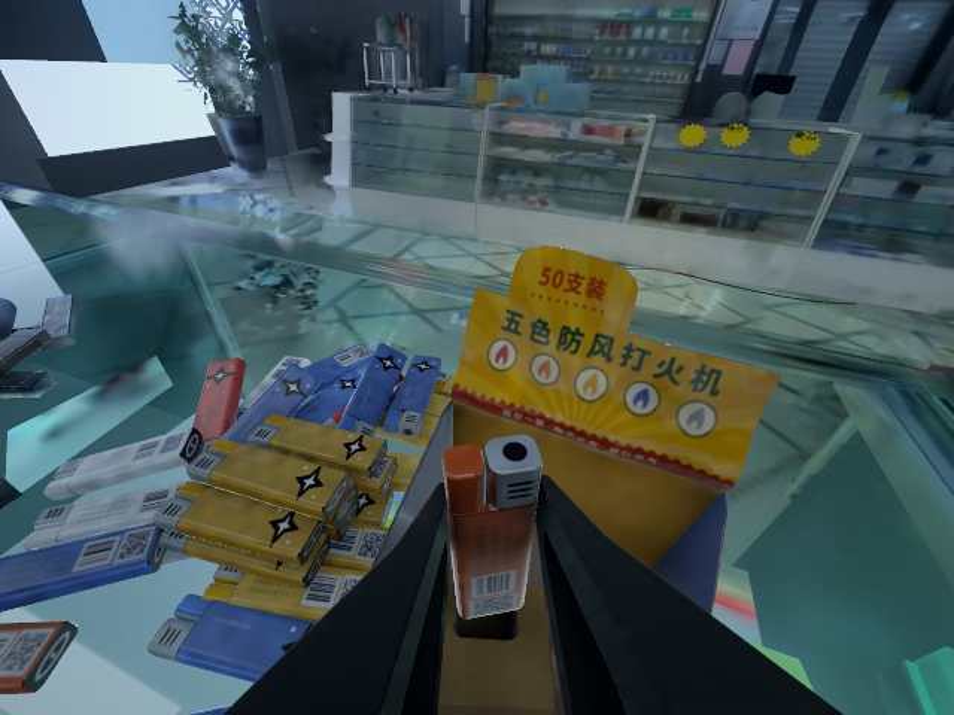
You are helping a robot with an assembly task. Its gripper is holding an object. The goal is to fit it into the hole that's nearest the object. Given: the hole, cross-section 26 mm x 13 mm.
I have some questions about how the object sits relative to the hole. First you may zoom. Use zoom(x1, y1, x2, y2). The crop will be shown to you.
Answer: zoom(370, 460, 590, 680)
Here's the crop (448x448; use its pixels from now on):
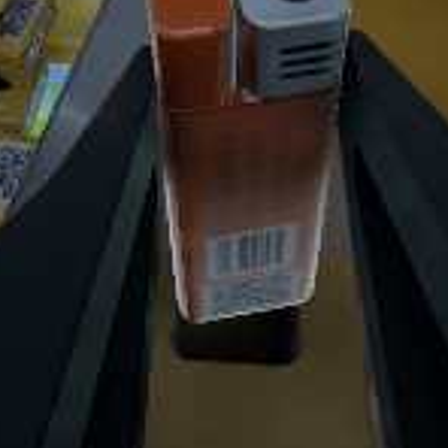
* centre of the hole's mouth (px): (236, 324)
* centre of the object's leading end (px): (243, 277)
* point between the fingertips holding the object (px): (249, 72)
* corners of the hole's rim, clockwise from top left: (174, 285), (299, 292), (302, 367), (168, 358)
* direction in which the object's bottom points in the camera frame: [0.02, 0.80, 0.60]
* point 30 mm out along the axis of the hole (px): (246, 259)
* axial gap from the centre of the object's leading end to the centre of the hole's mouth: 21 mm
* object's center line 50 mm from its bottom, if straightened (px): (266, 132)
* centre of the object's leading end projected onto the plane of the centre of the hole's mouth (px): (236, 323)

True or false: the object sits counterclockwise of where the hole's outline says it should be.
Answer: True.

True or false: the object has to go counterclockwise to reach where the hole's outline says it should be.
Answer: False.

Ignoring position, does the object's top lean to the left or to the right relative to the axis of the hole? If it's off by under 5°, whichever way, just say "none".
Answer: none

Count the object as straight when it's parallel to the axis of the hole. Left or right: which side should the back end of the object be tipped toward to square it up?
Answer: Right

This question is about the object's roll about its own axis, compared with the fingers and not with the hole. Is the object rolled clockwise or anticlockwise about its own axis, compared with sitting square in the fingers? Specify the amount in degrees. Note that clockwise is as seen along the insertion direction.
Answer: anticlockwise, 9°

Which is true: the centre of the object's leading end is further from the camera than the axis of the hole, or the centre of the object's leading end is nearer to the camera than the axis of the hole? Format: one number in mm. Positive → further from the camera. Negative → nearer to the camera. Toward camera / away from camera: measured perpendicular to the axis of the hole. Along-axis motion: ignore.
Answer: 0
